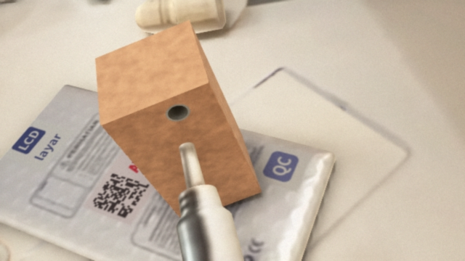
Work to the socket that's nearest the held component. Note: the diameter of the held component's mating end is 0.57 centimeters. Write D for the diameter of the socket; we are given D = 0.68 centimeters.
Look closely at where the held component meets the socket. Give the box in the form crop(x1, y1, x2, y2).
crop(80, 70, 240, 230)
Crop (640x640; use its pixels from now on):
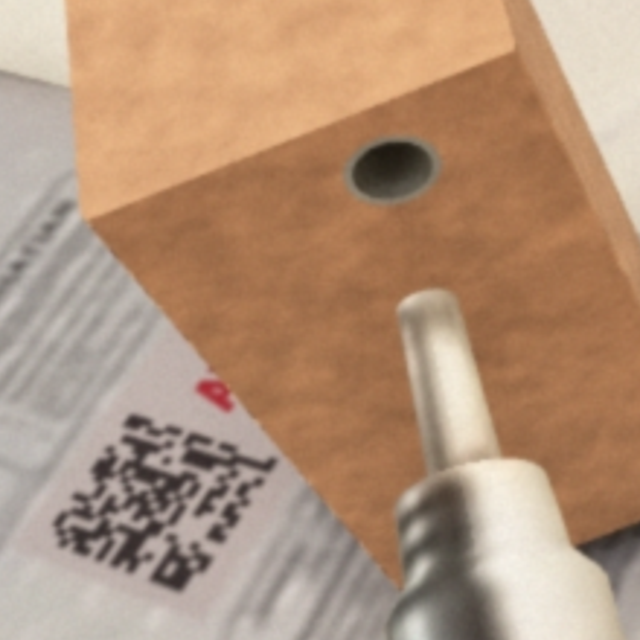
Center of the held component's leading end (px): (427, 305)
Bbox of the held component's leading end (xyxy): [396, 288, 457, 321]
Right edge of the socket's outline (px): (432, 161)
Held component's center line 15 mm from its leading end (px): (465, 470)
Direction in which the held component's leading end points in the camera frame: [-0.25, -0.84, 0.49]
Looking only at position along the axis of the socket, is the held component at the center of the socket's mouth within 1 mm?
No
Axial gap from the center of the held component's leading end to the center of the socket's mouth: 11.4 mm
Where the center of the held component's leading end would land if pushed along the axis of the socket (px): (403, 205)
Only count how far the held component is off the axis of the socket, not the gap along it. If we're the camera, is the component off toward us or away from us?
away from us
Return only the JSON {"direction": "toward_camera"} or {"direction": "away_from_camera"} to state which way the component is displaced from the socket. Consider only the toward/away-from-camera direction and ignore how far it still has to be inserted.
{"direction": "away_from_camera"}
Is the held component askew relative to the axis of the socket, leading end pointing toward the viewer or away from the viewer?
Toward
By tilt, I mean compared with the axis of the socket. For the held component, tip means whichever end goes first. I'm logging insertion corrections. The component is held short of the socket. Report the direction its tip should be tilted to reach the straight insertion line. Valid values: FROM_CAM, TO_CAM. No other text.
FROM_CAM
